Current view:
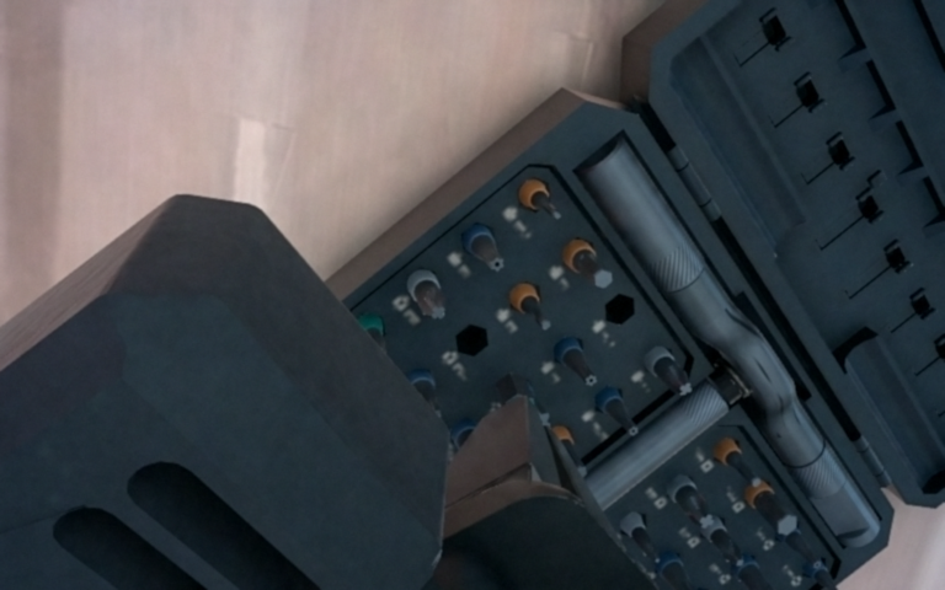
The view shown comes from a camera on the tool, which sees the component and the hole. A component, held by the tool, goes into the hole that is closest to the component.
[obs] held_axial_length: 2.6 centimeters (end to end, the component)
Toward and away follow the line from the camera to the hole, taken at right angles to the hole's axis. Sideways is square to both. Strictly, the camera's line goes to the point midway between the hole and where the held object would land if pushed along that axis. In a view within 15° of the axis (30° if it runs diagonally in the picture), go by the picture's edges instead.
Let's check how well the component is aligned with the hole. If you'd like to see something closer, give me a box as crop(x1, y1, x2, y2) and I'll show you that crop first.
crop(430, 300, 560, 430)
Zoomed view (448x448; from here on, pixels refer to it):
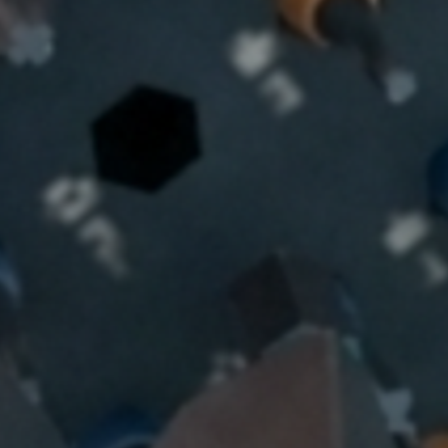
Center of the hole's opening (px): (146, 139)
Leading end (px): (279, 295)
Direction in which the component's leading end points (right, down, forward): [-0.15, -0.42, 0.89]
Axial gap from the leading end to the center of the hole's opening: 1.08 cm
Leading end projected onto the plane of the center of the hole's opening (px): (231, 218)

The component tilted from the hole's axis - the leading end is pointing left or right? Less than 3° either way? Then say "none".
Right

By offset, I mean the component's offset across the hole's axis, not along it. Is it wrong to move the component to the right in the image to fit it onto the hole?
Yes

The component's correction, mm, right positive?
-1.9 mm

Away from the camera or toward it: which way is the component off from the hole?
away

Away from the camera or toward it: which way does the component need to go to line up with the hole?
toward
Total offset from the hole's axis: 0.87 cm
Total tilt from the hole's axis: 7°
